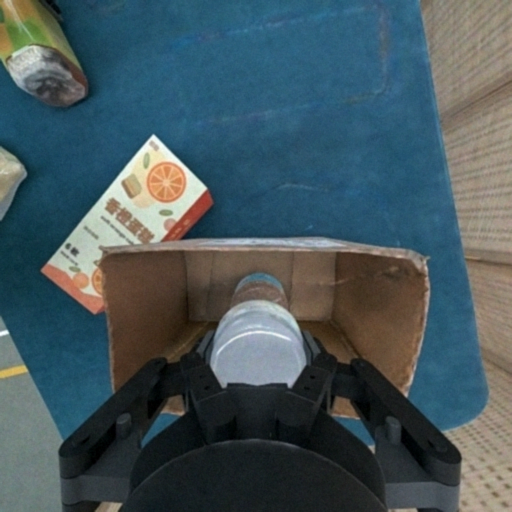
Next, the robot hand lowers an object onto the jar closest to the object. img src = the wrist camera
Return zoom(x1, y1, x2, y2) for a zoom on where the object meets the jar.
zoom(150, 220, 320, 390)
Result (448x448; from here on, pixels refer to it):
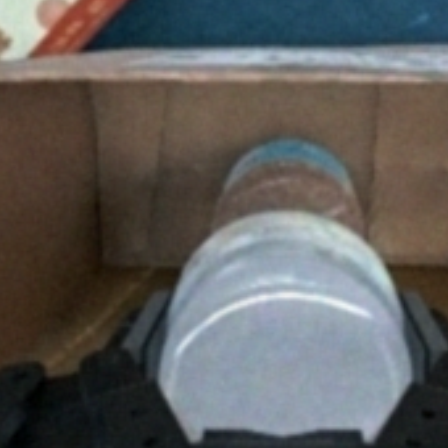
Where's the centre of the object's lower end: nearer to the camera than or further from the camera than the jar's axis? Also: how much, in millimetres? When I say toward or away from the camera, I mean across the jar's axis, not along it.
Nearer, 2.5 mm
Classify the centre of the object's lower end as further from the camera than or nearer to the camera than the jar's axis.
Nearer
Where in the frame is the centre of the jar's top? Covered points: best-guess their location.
(287, 250)
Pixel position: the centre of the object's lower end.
(285, 315)
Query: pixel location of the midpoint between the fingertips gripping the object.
(286, 320)
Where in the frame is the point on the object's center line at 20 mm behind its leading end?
(285, 355)
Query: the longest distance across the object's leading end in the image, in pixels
222 px
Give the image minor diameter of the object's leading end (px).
203 px
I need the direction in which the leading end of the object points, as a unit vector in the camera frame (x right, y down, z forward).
[0.01, -0.16, 0.99]
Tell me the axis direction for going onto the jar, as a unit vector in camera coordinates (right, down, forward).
[0.02, -0.14, 0.99]
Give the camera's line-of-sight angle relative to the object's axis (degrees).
32°
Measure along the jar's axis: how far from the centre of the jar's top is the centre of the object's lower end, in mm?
Hard to tell at this size: probably 48 to 72 mm. A closer look would help.
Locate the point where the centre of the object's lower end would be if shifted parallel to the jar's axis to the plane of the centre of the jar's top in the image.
(286, 244)
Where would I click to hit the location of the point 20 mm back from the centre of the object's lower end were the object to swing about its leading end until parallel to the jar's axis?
(284, 354)
